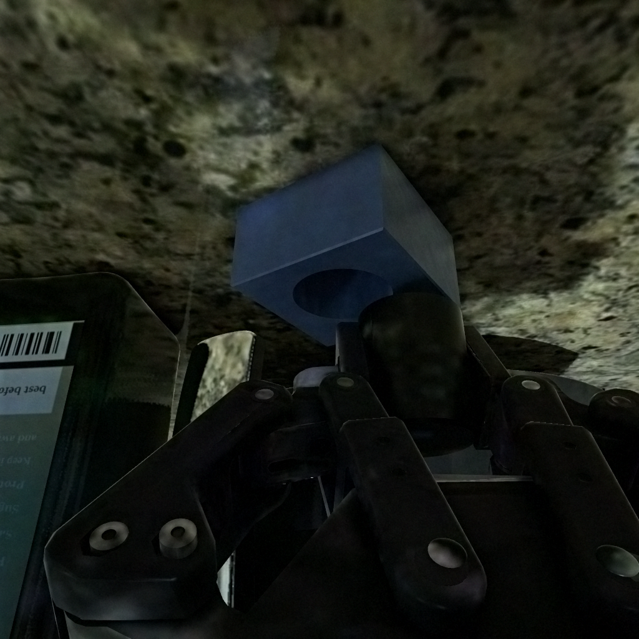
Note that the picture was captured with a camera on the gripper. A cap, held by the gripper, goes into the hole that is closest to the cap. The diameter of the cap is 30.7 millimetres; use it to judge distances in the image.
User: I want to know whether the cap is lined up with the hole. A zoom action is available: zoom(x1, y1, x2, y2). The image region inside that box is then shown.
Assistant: zoom(280, 220, 630, 570)
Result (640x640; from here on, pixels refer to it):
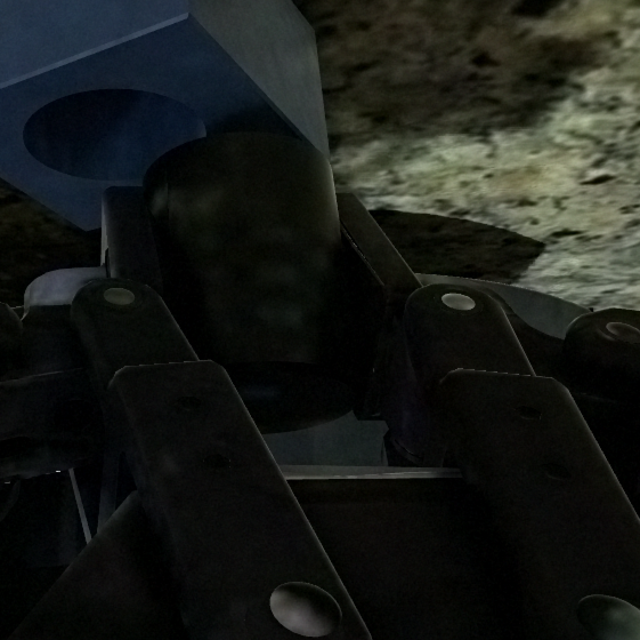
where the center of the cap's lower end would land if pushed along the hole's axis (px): (232, 130)
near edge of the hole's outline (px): (106, 88)
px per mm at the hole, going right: 5.8
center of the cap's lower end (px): (236, 183)

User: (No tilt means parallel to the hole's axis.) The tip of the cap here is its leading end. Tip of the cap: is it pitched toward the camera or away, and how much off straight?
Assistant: Away, 3.5°
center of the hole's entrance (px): (114, 138)
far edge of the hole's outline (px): (120, 180)

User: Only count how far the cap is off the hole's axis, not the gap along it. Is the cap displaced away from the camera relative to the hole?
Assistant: No
